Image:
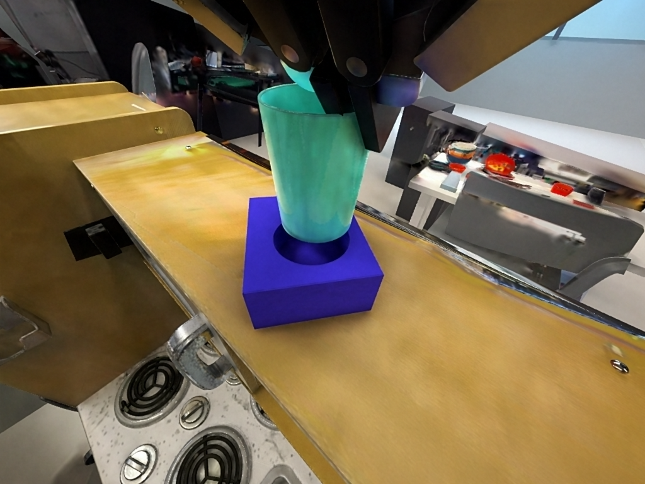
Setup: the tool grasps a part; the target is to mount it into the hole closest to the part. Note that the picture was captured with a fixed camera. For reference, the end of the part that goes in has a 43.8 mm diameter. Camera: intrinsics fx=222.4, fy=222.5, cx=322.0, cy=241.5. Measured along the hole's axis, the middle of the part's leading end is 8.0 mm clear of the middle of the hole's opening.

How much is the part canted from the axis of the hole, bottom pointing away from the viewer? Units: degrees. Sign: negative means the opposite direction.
2
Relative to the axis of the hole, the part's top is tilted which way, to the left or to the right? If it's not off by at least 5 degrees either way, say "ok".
ok
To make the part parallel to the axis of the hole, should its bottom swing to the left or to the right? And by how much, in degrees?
left, 1 degree
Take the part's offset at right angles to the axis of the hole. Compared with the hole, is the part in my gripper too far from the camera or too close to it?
It's too far from the camera.
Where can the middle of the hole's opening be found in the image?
(311, 236)
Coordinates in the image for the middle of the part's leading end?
(316, 219)
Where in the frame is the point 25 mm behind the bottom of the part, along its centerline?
(317, 183)
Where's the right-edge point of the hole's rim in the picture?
(349, 237)
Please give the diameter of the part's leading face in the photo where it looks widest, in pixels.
69 px
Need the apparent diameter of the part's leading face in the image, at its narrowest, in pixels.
44 px
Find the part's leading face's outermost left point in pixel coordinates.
(282, 219)
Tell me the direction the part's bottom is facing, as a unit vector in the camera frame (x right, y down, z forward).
[-0.03, 0.71, 0.71]
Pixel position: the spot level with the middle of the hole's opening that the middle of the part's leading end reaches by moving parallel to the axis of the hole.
(316, 229)
